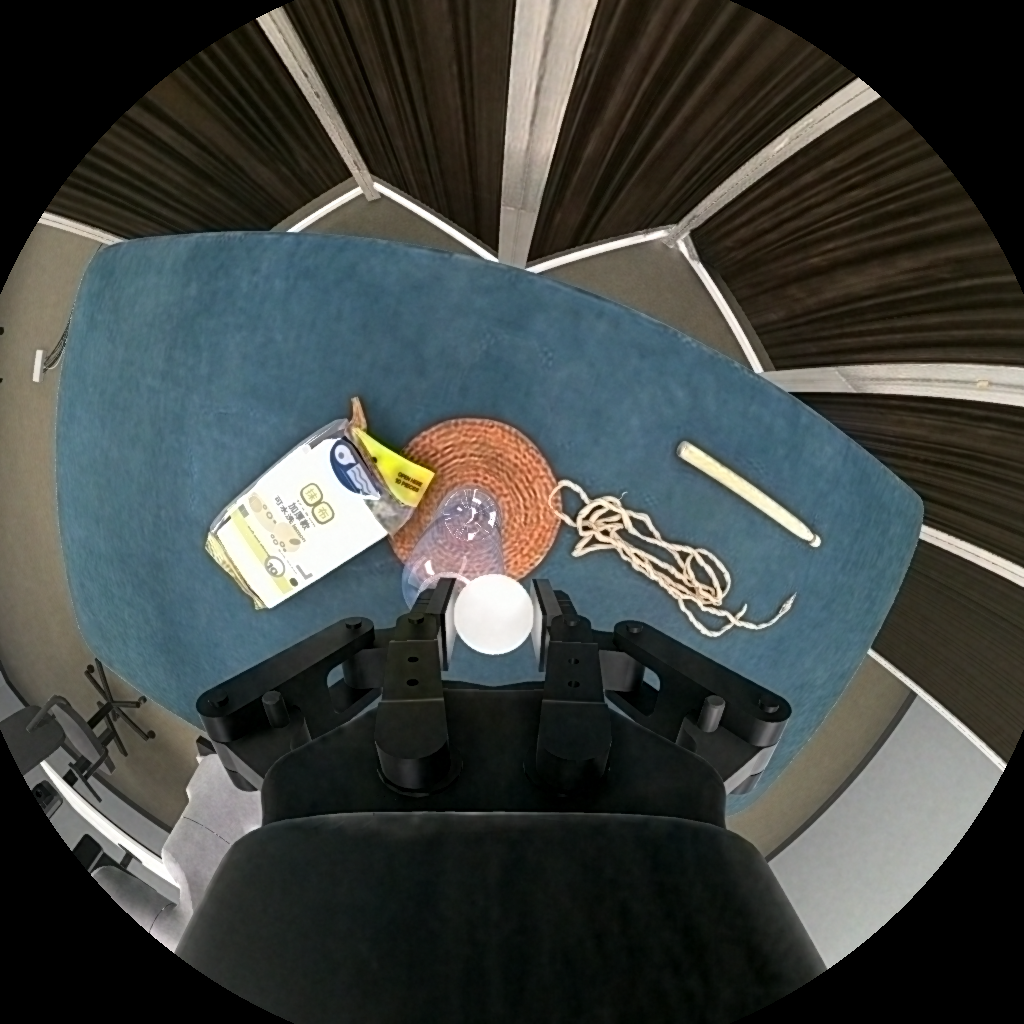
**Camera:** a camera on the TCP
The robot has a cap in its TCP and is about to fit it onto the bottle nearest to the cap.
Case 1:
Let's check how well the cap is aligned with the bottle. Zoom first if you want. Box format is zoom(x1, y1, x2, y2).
zoom(350, 490, 630, 770)
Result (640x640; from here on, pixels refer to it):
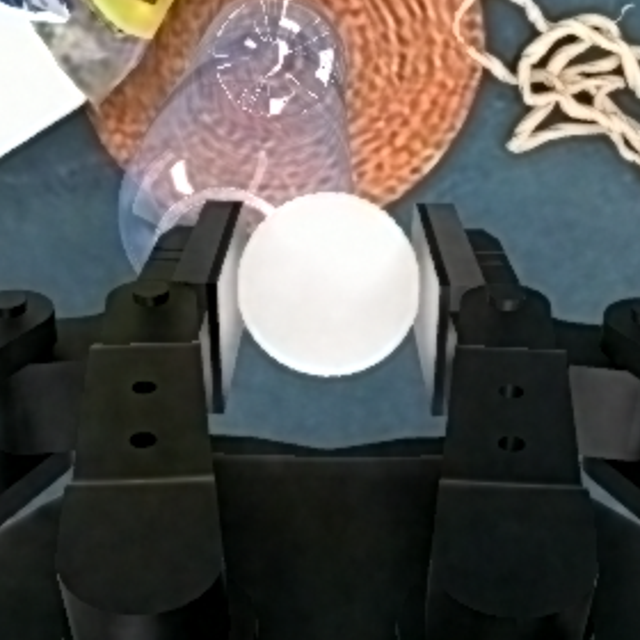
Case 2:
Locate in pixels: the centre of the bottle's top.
(225, 256)
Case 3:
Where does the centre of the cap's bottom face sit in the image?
(328, 279)
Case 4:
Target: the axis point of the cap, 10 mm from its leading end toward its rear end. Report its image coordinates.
(328, 288)
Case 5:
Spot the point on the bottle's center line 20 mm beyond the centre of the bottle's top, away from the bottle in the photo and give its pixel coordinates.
(214, 306)
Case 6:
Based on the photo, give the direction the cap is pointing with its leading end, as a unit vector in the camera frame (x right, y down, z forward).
[-0.04, 0.10, 0.99]
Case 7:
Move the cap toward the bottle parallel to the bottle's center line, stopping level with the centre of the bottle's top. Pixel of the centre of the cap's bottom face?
(328, 224)
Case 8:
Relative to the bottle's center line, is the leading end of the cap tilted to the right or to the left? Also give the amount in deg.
3 degrees right
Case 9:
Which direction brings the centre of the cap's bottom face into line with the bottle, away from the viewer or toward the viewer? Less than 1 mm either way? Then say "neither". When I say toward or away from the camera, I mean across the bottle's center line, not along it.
Away
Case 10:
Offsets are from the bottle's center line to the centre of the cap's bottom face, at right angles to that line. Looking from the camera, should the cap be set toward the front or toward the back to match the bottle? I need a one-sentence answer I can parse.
It should be set toward the back.
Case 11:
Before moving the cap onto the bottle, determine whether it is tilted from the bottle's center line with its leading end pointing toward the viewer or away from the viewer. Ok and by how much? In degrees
20 degrees away
